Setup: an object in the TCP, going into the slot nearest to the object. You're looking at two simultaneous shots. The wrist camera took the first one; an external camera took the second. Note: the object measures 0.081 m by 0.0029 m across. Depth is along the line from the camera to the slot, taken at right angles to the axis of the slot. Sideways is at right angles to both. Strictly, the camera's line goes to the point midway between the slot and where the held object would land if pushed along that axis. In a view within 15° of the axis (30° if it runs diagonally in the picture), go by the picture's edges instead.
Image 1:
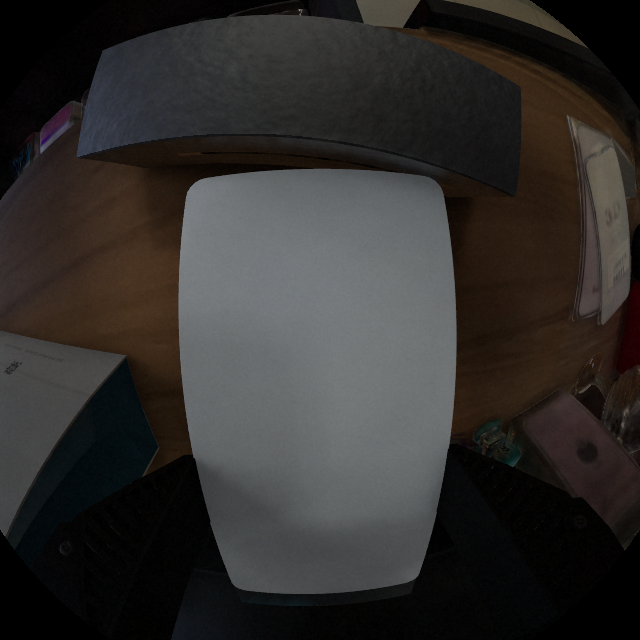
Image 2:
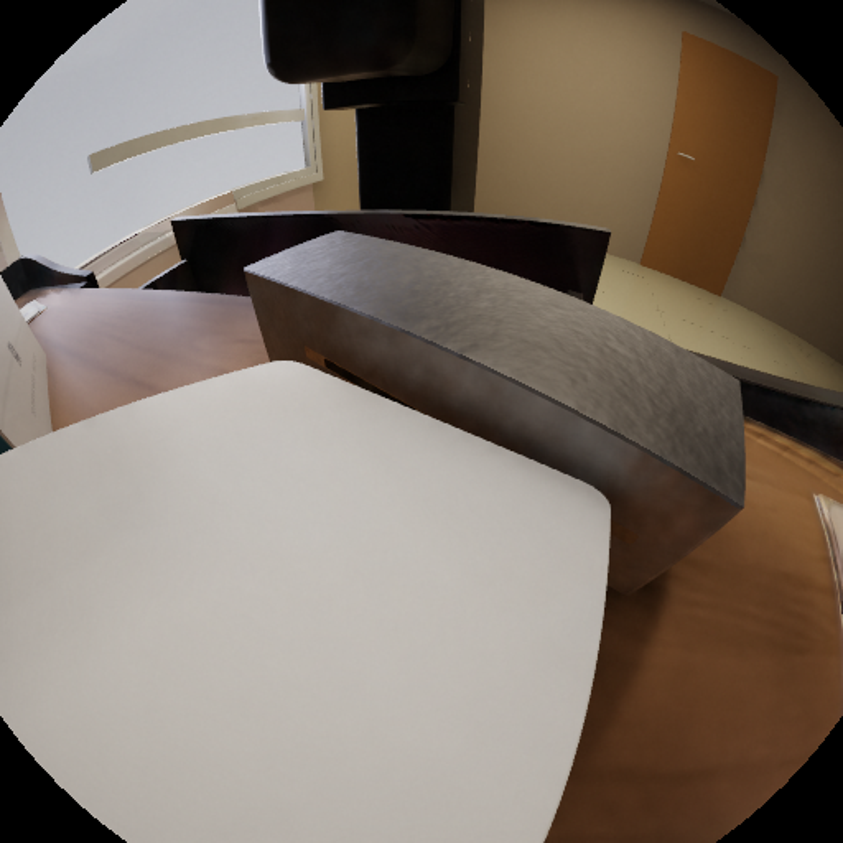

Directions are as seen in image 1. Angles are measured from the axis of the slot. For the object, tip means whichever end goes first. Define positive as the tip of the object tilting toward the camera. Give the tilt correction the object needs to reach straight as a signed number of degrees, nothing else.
23.4
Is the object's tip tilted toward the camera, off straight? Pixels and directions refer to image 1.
No.
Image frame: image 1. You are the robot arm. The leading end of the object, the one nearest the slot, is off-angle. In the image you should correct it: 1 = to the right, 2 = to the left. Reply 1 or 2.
1
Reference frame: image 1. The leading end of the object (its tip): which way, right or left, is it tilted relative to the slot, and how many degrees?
Left, 7.4°
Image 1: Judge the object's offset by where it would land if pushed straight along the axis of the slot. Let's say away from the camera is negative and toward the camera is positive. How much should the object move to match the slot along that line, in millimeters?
-7 mm
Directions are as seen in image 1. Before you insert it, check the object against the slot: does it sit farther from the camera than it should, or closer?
Closer
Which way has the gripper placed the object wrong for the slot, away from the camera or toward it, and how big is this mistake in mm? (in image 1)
Toward the camera, 7 mm.
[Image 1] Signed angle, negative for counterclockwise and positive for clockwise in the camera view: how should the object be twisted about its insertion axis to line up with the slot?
1.8°
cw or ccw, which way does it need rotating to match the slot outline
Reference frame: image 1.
cw
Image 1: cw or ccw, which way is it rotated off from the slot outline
ccw
